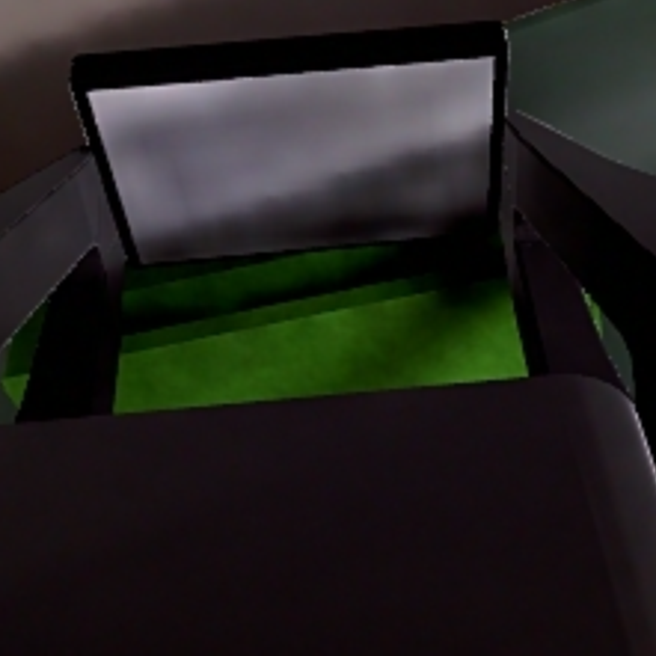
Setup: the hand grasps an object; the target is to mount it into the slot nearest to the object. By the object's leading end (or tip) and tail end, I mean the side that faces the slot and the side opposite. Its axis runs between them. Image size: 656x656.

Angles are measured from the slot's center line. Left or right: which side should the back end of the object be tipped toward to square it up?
Left
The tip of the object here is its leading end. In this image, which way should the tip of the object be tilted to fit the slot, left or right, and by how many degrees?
Right, 8 degrees
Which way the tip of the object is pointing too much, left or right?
It points too much to the left.
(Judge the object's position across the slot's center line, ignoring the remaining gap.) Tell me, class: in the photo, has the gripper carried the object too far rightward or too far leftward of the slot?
It has carried it too far rightward.
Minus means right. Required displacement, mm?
9 mm
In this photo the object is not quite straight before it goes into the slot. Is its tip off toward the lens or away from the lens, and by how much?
Away from the lens, 8°
